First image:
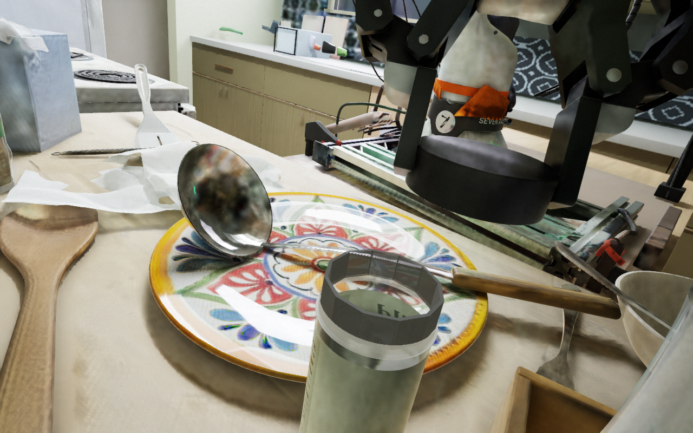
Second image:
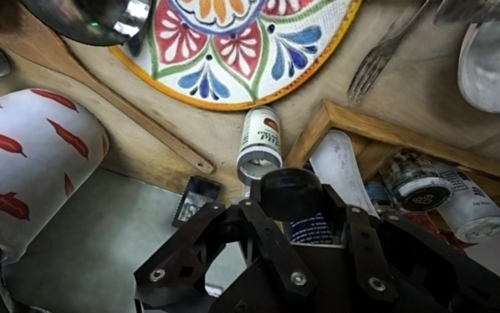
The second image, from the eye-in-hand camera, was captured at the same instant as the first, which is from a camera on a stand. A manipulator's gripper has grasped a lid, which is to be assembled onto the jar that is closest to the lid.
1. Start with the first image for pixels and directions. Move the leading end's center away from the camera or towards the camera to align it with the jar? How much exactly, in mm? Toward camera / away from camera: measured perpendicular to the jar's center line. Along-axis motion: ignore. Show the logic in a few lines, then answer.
The first image: leading end at (471, 194), jar at (384, 279)
The second image: leading end at (288, 188), jar at (258, 174)
Let g be the gap along the axis, d the offset away from the first image's camera, and s the offset to the right in the first image
s ≈ 22.7 mm
In the first image it looks 39.3 mm out along the axis: 0.84 g + 0.53 d - 0.05 s = 39.3
In the second image it looks 10.3 mm out along the axis: 0.73 g - 0.68 d + 0.07 s = 10.3
Solving: g = 33.5 mm, d = 23.2 mm
Answer: Towards, 23.2 mm
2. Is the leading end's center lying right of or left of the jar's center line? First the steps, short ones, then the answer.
Leading end at (471, 194), jar at (384, 279)
Gap along the axis ≈ 33.4 mm
Pushed straight on, it lands at (448, 268)
Its miss has a component of 58.9 px right
Scale that way ≈ 2.59 px/mm
Offset = 58.9 / 2.59 = 22.7 mm
Answer: Right
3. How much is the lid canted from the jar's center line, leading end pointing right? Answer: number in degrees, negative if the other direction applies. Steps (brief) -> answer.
Leading end at (471, 194)
10 mm back along its center line: (480, 169)
If it were straight, that would be at (479, 169)
The difference has a component of 0.4 px right
At about 2.83 px/mm, that's 0.4 / 2.83 = 0.1 mm
Its back end leans asin(0.1 / 10) = 1° that way, so its leading end points left
Answer: -1
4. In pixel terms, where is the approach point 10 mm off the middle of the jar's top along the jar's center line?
(389, 257)
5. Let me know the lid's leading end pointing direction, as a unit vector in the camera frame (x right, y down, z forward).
[-0.17, 0.89, 0.41]
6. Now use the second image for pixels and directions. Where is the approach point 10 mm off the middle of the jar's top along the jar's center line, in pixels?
(258, 181)
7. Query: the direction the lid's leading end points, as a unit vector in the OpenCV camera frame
[0.06, -0.66, 0.75]
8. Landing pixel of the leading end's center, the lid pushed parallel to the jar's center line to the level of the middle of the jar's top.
(286, 161)
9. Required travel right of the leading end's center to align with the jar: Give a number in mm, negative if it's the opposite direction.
-26.7
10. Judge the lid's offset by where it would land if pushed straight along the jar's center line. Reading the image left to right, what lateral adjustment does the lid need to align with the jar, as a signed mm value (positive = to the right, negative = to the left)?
-26.7 mm
